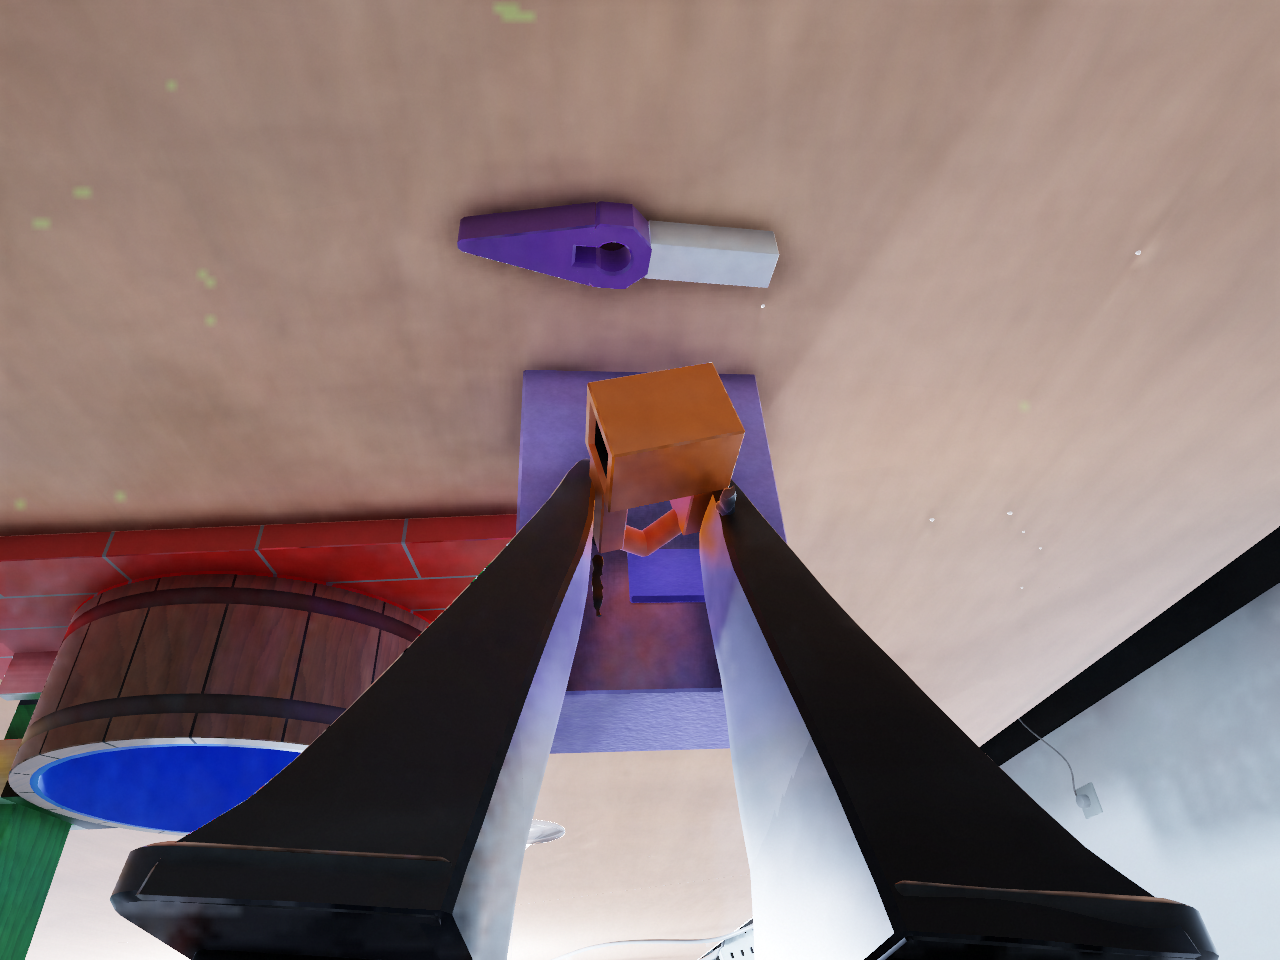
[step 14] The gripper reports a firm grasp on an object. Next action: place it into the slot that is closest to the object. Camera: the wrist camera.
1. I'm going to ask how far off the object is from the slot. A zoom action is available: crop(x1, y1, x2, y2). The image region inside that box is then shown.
crop(510, 330, 890, 710)
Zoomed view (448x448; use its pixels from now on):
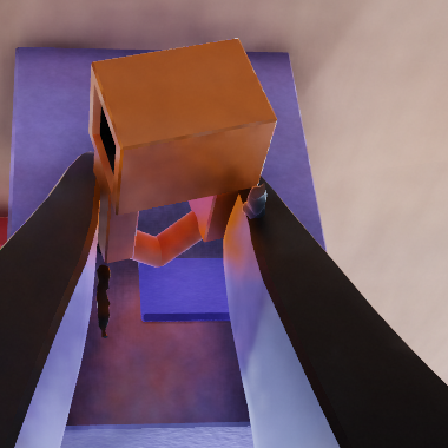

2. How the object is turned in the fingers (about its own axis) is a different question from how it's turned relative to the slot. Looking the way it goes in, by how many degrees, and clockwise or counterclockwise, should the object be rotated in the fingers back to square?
It should be rotated 18.7° clockwise back to square.

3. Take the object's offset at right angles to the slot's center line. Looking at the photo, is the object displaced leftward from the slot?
Yes

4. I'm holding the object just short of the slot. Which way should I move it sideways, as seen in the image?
Right.

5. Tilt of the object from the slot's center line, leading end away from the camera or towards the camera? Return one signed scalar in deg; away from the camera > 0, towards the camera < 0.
0.0

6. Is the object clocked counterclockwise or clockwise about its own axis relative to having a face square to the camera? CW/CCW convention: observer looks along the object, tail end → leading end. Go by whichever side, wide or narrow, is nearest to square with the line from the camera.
Counterclockwise

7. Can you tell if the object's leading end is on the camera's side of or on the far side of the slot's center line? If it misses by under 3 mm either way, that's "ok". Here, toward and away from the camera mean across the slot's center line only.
ok

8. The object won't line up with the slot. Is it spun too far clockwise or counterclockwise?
It's spun 13.6° too far counterclockwise.

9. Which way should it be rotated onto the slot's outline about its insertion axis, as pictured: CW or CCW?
CW

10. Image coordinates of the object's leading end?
[156, 258]

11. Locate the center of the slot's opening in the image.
[210, 288]

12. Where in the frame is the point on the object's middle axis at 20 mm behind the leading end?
[168, 184]

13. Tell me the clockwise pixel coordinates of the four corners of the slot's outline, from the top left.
[138, 258], [276, 257], [285, 320], [141, 321]

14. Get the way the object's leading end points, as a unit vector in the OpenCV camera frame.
[-0.08, 0.58, 0.81]

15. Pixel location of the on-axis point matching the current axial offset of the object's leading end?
[214, 275]

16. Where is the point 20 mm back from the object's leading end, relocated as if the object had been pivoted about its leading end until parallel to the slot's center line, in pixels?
[169, 184]

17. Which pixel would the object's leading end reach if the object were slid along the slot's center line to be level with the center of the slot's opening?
[153, 272]
